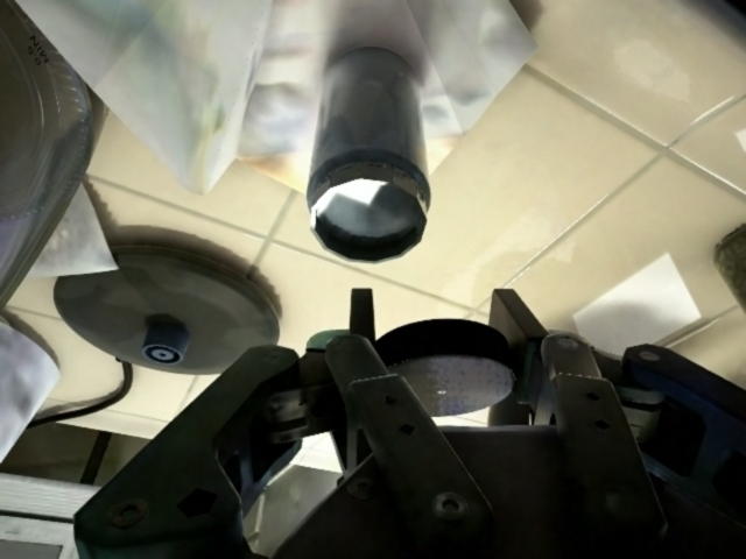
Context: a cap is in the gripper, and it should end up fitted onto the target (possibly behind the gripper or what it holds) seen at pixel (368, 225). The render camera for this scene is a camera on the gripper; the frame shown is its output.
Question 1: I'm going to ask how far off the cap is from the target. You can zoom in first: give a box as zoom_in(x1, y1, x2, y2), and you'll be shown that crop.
zoom_in(230, 110, 630, 510)
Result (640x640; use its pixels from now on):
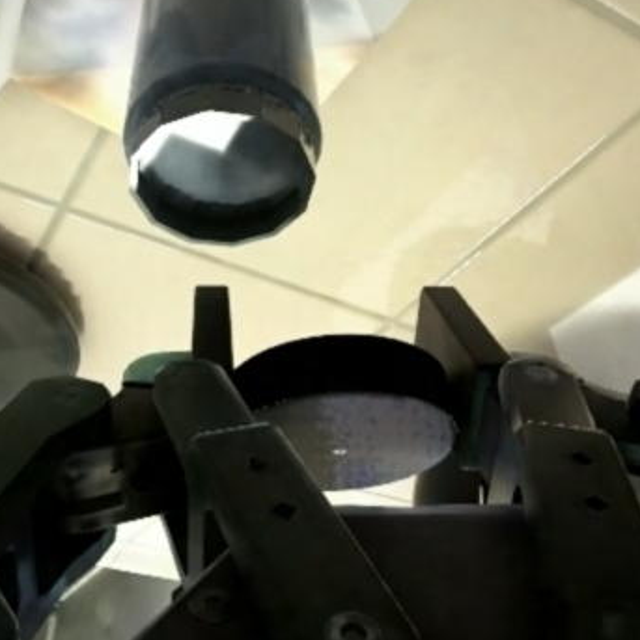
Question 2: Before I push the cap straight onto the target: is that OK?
Not yet. Tilt the cap's tail end 3° toward the viewer, pivoting on its leading end. Shift the cap 20.6 mm to the left and 24.5 mm toward the viewer. Then guide it straight on.
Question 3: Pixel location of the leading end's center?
[333, 392]
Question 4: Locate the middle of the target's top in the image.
[222, 184]
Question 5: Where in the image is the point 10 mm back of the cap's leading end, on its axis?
[338, 438]
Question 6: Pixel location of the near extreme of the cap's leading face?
[337, 332]
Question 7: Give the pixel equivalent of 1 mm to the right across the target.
4.9
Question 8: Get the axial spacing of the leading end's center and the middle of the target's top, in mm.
35.0
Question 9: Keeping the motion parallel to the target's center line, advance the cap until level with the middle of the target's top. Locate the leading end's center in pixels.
[321, 258]
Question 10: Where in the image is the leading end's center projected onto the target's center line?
[219, 323]
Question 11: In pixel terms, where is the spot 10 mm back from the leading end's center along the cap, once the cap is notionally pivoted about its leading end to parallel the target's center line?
[337, 437]
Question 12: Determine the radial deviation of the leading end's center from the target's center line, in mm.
32.0
